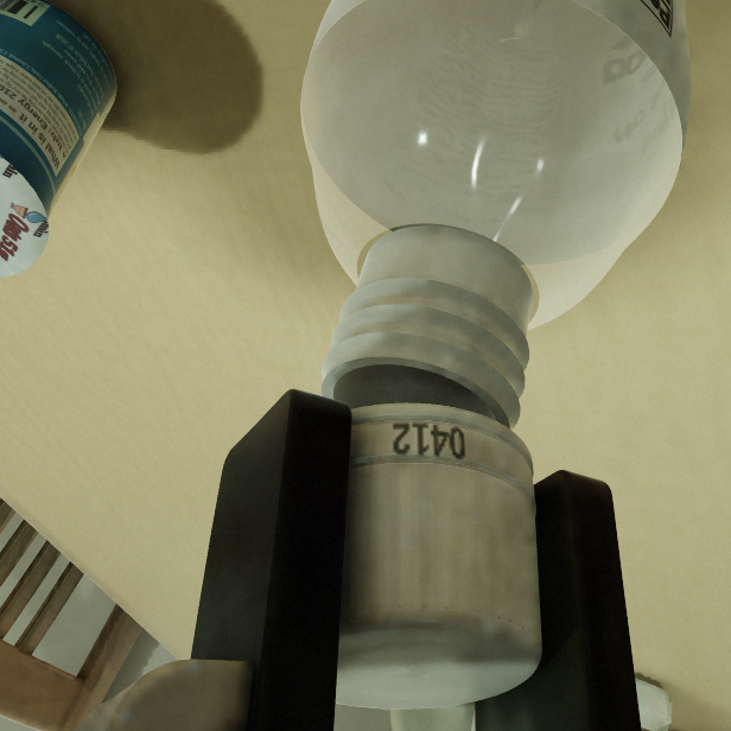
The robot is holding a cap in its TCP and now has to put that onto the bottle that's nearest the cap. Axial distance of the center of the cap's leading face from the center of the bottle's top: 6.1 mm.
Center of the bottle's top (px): (414, 413)
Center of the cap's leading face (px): (404, 469)
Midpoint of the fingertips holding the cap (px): (420, 465)
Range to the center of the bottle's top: 12.0 cm
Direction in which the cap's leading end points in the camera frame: [-0.02, -0.69, 0.72]
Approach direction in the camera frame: [0.23, -0.69, 0.69]
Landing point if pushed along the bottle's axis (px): (415, 426)
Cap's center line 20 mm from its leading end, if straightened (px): (363, 634)
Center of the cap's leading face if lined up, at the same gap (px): (403, 456)
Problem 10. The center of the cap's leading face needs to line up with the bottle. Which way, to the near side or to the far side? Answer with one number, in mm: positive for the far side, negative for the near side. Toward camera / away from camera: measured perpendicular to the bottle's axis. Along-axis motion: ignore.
-3
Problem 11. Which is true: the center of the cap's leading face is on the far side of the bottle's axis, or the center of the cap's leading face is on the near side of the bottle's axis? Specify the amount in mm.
Far side, 3 mm
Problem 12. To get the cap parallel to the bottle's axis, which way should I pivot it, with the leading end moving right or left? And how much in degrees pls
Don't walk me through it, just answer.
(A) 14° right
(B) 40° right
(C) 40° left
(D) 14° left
A
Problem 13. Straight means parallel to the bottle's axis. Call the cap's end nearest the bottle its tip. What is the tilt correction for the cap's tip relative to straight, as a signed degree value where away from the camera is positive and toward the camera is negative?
-3°
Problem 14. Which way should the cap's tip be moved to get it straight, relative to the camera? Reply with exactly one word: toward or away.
toward
